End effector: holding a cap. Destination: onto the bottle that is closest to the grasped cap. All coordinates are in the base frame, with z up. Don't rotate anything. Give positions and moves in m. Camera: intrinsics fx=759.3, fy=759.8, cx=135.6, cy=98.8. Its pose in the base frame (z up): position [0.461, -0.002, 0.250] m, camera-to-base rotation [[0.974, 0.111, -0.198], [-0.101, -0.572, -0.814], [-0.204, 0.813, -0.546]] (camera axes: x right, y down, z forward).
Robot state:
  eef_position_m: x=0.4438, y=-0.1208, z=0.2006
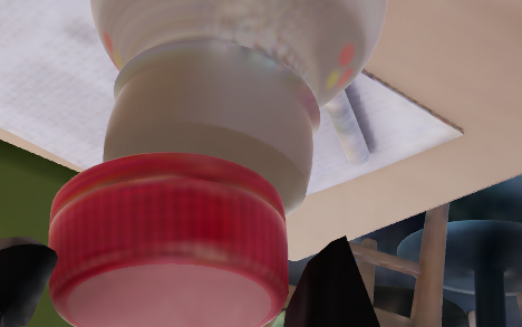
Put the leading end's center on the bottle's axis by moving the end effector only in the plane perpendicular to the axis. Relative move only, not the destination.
x=0.0053, y=0.0013, z=0.0000
